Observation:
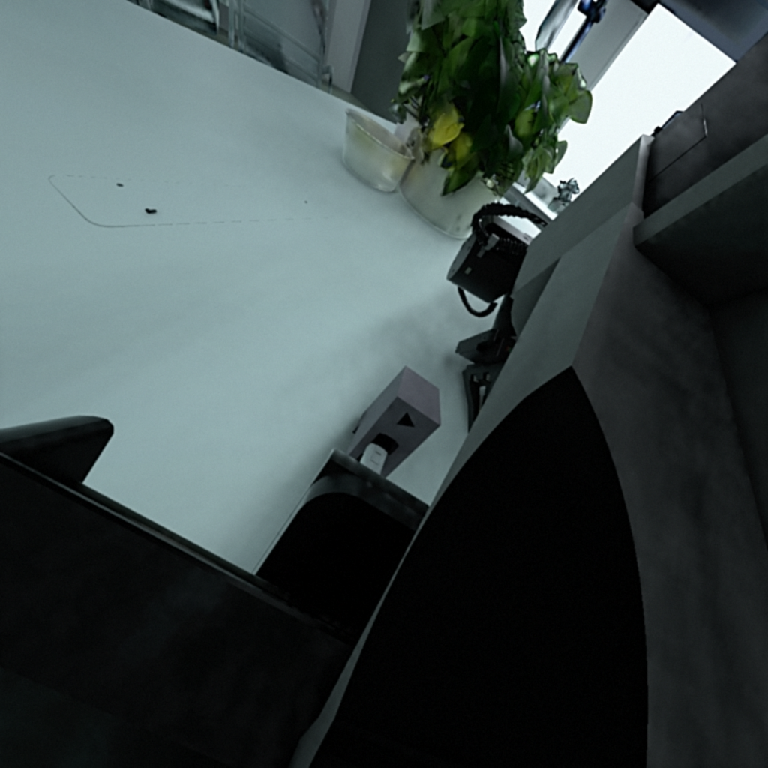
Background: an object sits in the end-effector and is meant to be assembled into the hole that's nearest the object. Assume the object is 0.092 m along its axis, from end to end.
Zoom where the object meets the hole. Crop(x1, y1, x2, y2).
crop(330, 390, 430, 490)
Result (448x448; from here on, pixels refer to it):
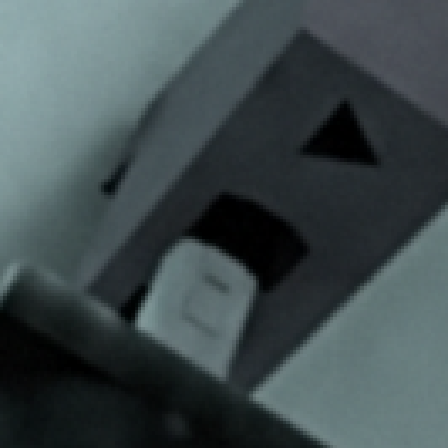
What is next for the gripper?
Tilt the object's back end 4° right and 12° to the near side, pivoting on its leading end. Shift the object 3.4 mm right and 2.9 mm to the near side. Then push it straight in.
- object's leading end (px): (211, 270)
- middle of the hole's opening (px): (248, 241)
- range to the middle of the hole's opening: 13.4 cm
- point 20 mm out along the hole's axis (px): (214, 363)
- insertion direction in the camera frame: [0.19, -0.43, 0.88]
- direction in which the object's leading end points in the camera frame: [0.29, -0.58, 0.76]
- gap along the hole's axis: 3.6 mm
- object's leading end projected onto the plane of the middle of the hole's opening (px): (217, 250)
